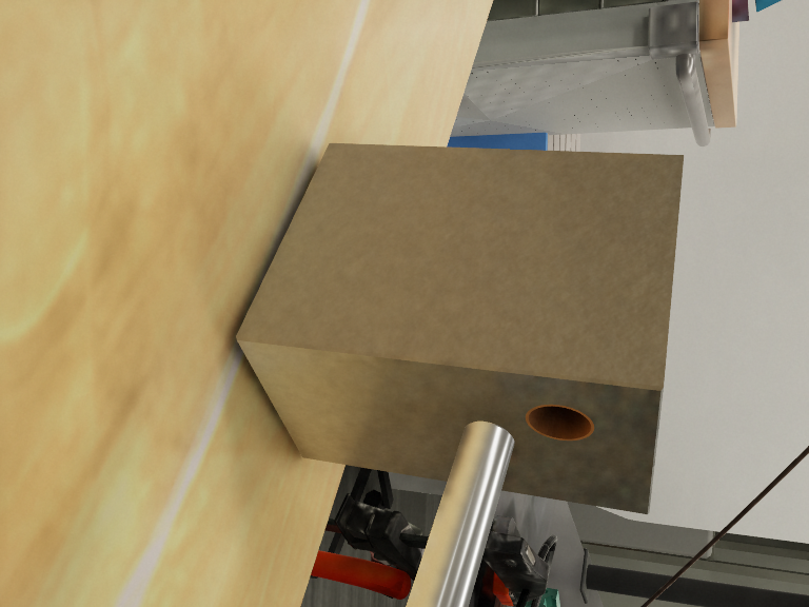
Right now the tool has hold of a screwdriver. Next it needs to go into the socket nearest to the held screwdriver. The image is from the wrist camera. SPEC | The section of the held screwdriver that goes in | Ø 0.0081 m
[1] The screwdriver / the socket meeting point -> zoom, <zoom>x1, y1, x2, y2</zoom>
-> <zoom>290, 267, 630, 607</zoom>
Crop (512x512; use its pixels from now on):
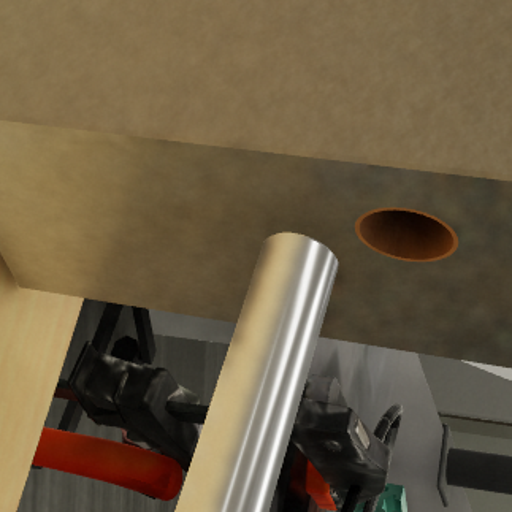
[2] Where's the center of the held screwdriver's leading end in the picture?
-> (301, 251)
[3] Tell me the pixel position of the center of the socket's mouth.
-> (405, 235)
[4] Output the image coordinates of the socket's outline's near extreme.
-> (412, 211)
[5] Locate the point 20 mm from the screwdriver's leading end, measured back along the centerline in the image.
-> (245, 434)
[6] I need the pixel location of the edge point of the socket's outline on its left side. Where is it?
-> (359, 225)
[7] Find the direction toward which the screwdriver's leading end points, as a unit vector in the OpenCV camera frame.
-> [0.32, -0.76, 0.56]
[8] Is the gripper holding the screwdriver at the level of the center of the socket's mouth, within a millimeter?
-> No
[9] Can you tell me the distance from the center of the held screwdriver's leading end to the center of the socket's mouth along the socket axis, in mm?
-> 7.8 mm
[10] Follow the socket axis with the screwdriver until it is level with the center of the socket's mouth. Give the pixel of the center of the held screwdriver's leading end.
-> (316, 187)
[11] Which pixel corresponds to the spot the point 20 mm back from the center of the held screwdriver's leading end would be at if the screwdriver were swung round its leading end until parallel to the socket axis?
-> (258, 437)
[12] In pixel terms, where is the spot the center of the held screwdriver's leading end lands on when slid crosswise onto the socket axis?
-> (394, 299)
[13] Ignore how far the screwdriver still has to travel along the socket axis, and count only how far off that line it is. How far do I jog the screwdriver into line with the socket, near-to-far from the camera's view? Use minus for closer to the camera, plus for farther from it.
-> +5.7 mm
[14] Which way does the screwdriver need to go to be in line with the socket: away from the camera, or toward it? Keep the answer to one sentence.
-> It needs to go away from the camera.
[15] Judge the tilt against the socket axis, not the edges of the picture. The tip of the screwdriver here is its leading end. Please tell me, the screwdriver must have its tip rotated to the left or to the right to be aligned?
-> To the left.
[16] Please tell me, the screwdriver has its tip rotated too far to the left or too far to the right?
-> Too far to the right.
